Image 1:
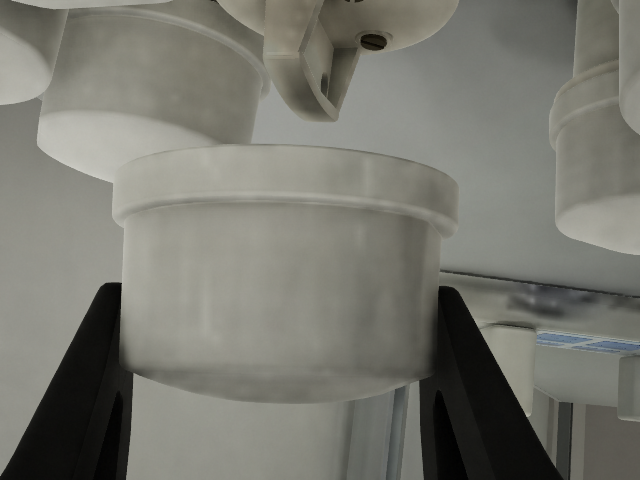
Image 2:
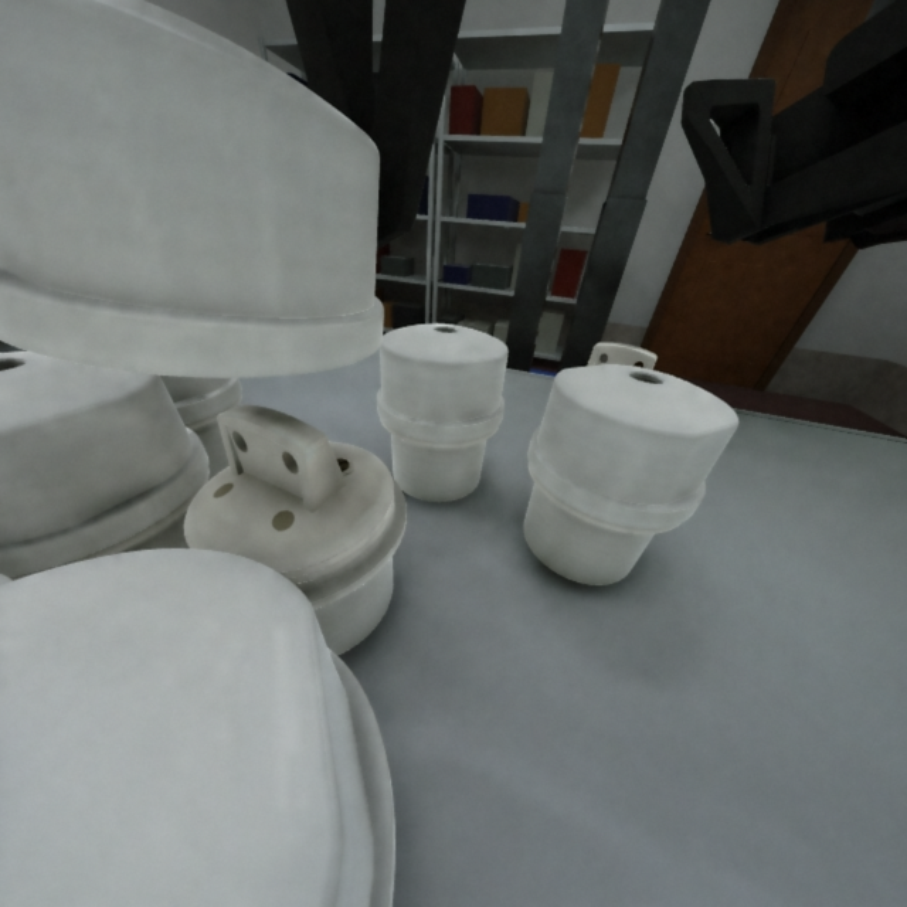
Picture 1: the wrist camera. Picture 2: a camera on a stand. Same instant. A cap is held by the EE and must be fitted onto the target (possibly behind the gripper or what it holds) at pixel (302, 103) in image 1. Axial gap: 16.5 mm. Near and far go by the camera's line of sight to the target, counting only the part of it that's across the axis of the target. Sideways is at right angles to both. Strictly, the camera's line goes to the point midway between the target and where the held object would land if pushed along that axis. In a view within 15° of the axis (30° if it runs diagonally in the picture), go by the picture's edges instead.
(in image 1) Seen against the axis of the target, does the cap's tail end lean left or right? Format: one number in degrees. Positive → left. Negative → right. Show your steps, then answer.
Leading end at (288, 189)
30 mm back along its center line: (280, 393)
If it were straight, that would be at (260, 391)
The difference has a component of 20.4 px right
At about 7.03 px/mm, that's 20.4 / 7.03 = 2.9 mm
Its tail end leans asin(2.9 / 30) = 6° that way, so its leading end points left
So: -6
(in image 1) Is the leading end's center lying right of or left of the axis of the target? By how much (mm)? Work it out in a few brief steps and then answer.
Leading end at (288, 189), target at (302, 103)
Gap along the axis ≈ 16.5 mm
Pushed straight on, it lands at (301, 88)
Its miss has a component of 2.6 px left
Scale that way ≈ 6.31 px/mm
Offset = 2.6 / 6.31 = 0.4 mm
So: Left, 0.4 mm
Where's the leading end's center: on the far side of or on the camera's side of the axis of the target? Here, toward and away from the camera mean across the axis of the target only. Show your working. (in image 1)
Image 1: leading end at (288, 189), target at (302, 103)
Image 2: leading end at (229, 318), target at (268, 417)
Let g be the gap along the axis, d the offset away from image 1's camera, and s the offset to the right in image 1
s ≈ -0.4 mm
In image 1 it looks 12.8 mm out along the axis: 0.92 g + 0.4 d = 12.8
In image 2 it looks 17.2 mm out along the axis: 0.9 g - 0.43 d + 0.1 s = 17.2
Solving: g = 16.4 mm, d = -5.7 mm
So: Camera's side
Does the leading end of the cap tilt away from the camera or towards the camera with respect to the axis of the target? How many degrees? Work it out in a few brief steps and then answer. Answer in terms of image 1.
If it were straight, the cap would be seen about 73° from end-on
It's seen about 78° from end-on
Its tail end leans 78 - 73 = 5° away from the camera, so its leading end points towards the camera
So: Towards, 5°
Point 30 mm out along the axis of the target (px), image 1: (278, 284)
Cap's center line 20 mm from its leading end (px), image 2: (202, 164)
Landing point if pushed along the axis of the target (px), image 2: (256, 406)
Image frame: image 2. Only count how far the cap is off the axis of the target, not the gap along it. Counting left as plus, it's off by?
1.6 mm
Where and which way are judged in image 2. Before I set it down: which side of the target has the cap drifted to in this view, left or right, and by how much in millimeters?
Left, 1.6 millimeters
